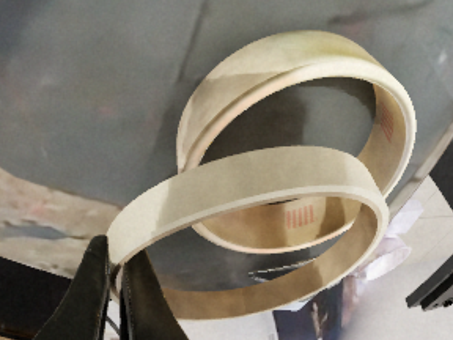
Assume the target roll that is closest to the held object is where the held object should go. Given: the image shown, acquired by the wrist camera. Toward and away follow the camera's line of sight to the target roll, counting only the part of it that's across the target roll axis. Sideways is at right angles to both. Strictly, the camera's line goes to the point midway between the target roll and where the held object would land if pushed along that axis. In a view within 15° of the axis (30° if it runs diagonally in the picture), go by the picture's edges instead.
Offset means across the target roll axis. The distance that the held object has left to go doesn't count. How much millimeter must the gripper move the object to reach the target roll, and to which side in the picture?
25 mm to the right
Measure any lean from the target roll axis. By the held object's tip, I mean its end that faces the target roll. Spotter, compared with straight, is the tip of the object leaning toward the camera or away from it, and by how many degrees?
Toward the camera, 6°
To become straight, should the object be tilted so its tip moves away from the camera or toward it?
It should be tilted so its tip moves away from the camera.
